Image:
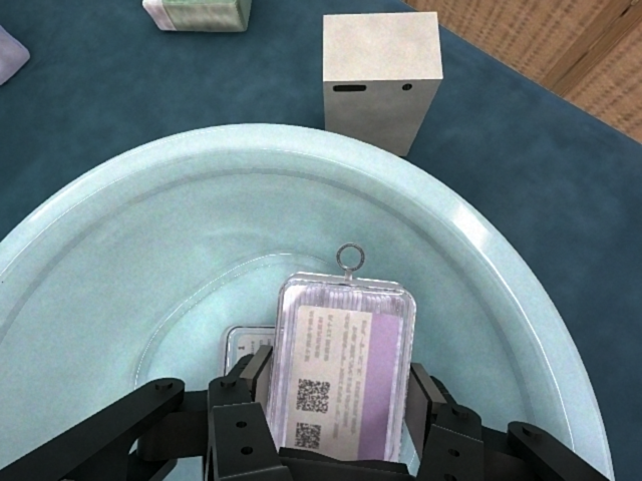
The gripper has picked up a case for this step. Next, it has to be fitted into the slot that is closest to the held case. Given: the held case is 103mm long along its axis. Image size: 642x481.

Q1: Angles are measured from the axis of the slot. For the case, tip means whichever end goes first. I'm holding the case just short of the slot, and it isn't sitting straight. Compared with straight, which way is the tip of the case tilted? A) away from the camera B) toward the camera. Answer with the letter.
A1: B
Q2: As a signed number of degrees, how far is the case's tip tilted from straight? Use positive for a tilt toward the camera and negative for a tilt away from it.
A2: +14°
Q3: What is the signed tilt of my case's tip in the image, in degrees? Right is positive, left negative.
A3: 7°
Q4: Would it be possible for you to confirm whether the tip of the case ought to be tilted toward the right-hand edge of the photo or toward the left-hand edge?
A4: It ought to be tilted toward the left-hand edge.
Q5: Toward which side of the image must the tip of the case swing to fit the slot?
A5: Left
